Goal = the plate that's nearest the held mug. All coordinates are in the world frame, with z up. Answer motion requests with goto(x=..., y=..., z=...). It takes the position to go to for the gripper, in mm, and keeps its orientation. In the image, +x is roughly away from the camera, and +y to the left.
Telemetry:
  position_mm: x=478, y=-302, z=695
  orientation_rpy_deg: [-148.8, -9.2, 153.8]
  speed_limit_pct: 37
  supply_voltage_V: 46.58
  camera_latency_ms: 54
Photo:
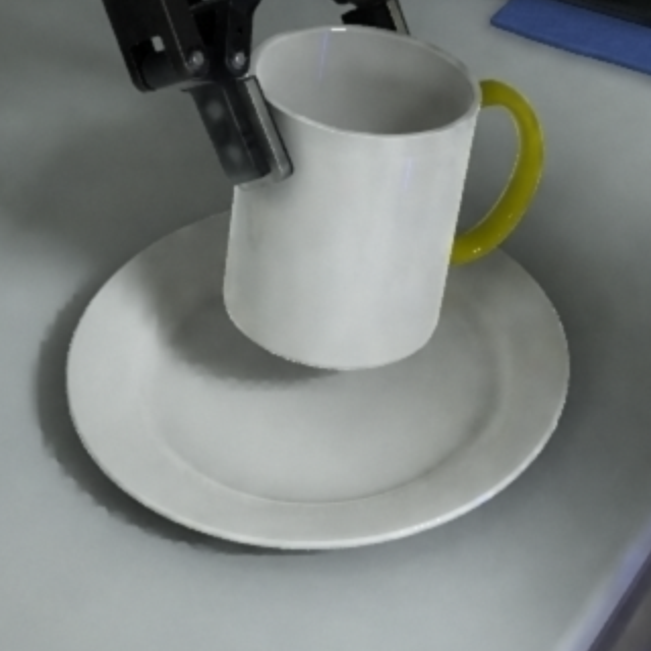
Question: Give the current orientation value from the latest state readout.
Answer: [-148.8, -9.2, 153.8]
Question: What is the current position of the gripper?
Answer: x=478, y=-302, z=695
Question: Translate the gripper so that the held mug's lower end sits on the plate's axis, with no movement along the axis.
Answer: goto(x=469, y=-298, z=695)
